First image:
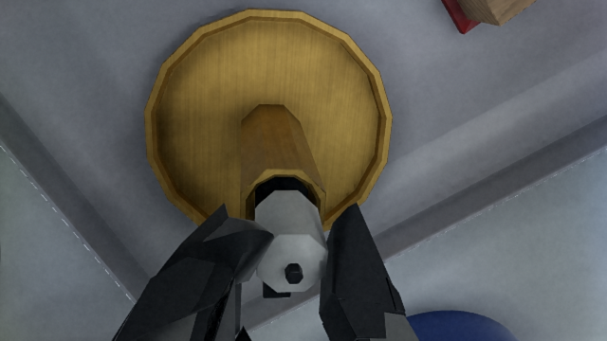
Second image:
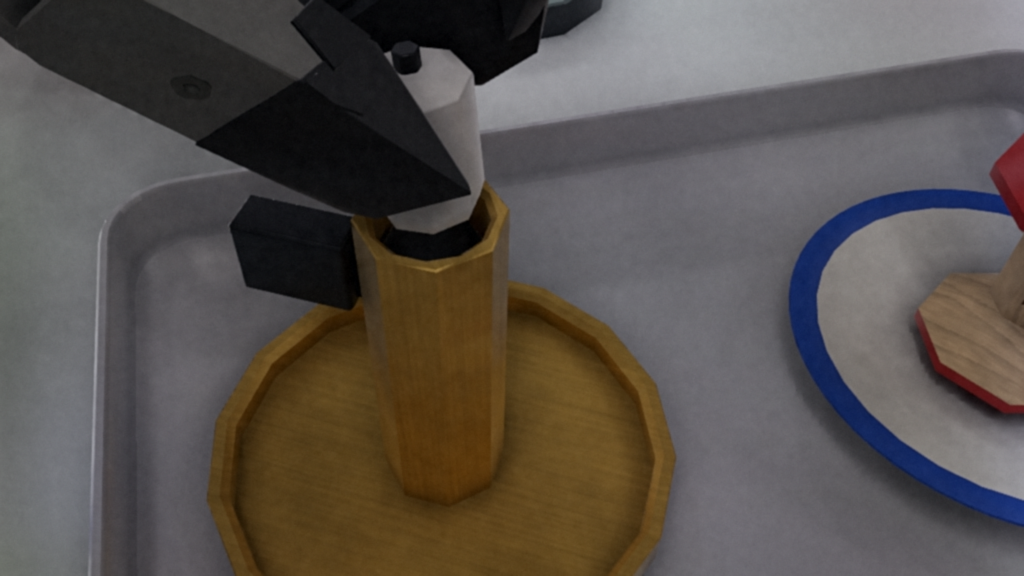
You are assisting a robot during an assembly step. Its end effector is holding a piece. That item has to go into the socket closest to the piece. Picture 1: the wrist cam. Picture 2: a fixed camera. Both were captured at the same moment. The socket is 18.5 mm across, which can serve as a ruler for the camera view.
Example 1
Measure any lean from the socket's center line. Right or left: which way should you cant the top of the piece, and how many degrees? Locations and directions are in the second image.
Right, 5 degrees
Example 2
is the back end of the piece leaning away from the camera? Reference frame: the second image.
yes
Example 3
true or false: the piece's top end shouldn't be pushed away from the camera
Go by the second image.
true
